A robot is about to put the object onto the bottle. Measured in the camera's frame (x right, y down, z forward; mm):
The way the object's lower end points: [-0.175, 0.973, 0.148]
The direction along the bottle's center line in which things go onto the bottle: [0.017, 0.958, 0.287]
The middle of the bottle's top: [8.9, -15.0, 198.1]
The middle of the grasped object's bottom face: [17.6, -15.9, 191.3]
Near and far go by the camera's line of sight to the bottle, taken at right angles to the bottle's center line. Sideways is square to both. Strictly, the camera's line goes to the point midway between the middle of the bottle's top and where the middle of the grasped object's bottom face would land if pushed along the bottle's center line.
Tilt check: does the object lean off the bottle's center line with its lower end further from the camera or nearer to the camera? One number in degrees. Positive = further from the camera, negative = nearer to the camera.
-9
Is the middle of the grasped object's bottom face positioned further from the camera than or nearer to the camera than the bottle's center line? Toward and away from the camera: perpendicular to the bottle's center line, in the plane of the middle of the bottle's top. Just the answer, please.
Nearer
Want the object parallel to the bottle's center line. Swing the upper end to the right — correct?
No
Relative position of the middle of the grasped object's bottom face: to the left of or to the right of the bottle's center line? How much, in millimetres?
9.2 mm right
